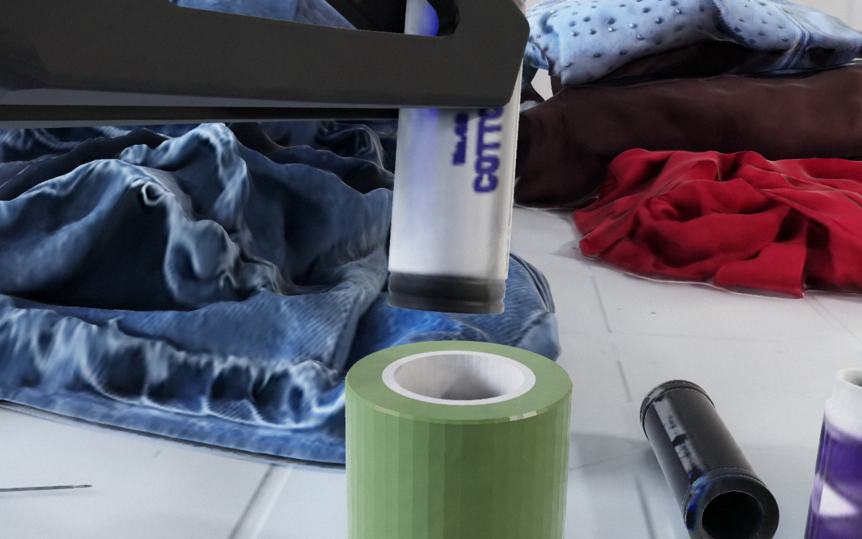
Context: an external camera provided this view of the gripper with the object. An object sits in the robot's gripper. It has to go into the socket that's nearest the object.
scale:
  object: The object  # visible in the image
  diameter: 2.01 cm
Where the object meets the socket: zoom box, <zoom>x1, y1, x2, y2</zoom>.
<zoom>220, 10, 630, 420</zoom>
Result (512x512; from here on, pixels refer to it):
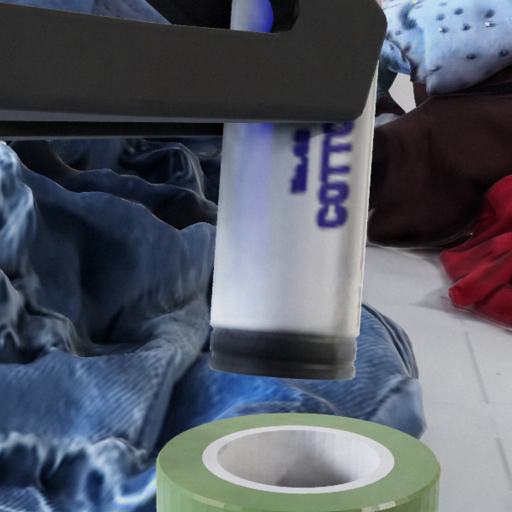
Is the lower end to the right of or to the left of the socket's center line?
Left
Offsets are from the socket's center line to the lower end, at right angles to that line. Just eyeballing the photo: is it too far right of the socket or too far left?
It's too far left.
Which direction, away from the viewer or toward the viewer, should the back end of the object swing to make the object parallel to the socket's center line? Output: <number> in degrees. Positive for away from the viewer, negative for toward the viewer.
-13
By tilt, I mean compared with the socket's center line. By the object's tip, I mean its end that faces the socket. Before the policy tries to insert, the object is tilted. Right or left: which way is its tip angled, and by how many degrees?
Left, 3 degrees
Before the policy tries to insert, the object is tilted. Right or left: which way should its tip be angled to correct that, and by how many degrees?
Right, 3 degrees
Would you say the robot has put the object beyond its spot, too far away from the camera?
No
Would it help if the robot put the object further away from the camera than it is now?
Yes
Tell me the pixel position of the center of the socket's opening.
[298, 456]
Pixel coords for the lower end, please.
[281, 373]
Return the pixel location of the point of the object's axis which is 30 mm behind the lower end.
[297, 150]
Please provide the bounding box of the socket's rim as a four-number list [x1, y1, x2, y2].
[216, 430, 380, 487]
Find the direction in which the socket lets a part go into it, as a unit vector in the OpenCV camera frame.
[-0.01, 0.97, 0.24]
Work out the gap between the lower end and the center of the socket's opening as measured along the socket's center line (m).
0.013 m
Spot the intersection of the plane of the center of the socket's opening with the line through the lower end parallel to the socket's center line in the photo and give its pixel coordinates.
[279, 463]
